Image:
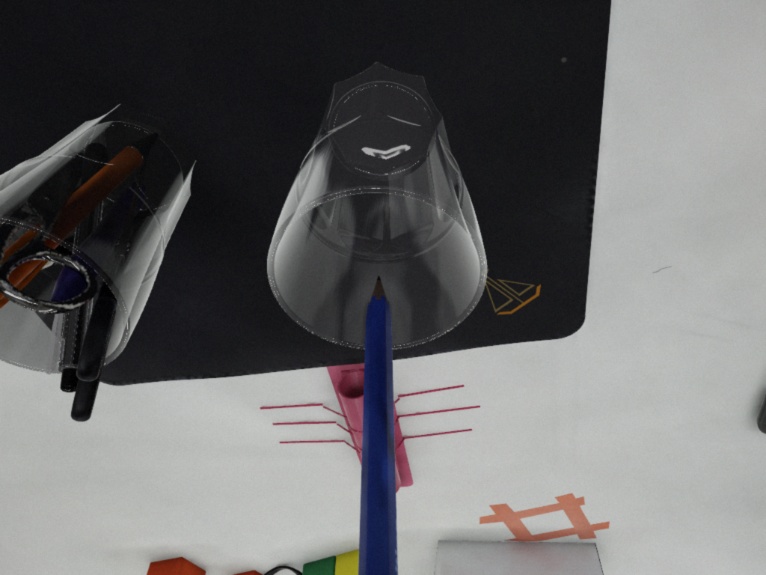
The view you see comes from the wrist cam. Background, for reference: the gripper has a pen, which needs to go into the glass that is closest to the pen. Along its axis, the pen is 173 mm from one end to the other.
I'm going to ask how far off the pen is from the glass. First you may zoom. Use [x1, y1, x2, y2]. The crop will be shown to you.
[110, 40, 560, 490]
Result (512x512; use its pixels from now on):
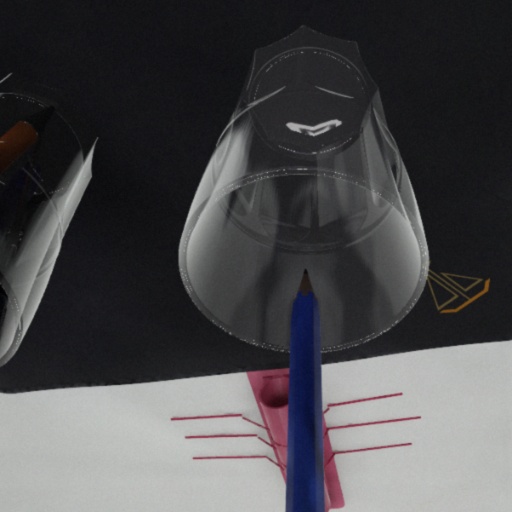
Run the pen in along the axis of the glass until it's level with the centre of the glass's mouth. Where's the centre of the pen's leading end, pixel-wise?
[306, 259]
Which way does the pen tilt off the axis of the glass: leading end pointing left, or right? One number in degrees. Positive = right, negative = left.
-1.0
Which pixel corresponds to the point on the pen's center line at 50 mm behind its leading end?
[305, 390]
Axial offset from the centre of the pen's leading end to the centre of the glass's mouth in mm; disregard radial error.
4.2 mm
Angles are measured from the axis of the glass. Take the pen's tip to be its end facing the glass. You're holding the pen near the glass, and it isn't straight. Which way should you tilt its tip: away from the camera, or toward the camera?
toward
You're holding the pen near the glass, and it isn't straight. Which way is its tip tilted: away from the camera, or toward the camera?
away
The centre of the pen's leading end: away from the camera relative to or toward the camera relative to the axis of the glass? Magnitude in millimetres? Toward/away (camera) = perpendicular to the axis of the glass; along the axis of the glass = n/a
toward, 5.7 mm
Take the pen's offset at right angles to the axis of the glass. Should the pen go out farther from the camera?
Yes
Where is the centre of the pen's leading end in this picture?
[305, 269]
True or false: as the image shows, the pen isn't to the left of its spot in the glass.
True
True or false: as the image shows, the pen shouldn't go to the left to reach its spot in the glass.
False
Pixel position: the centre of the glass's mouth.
[303, 273]
